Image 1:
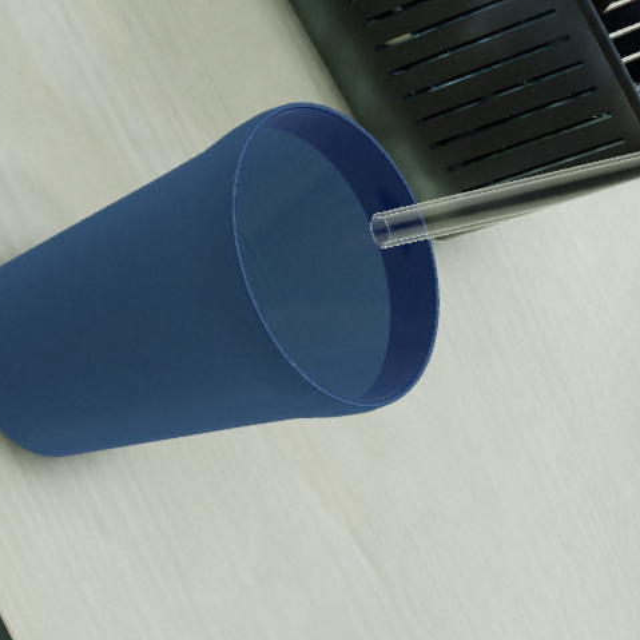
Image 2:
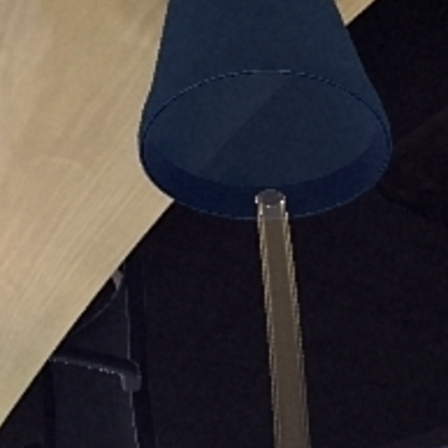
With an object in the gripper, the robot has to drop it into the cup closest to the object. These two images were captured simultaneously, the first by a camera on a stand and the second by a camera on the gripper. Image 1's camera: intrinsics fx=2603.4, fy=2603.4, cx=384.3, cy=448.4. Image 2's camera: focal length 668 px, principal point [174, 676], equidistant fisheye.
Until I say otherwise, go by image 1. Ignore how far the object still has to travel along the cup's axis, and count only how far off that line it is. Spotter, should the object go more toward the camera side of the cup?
No
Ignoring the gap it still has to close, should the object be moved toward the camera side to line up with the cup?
No
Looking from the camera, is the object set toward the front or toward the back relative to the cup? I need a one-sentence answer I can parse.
It is set toward the front.
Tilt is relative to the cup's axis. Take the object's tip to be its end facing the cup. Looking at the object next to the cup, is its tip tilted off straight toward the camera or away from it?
Its tip is tilted off toward the camera.
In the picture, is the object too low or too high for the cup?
It's too high in the picture.
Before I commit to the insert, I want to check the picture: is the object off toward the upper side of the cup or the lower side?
It's off toward the upper side in the picture.
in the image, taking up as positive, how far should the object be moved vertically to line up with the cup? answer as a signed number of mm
-2.3 mm
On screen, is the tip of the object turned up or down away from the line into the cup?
up
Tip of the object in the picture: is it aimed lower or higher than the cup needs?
higher
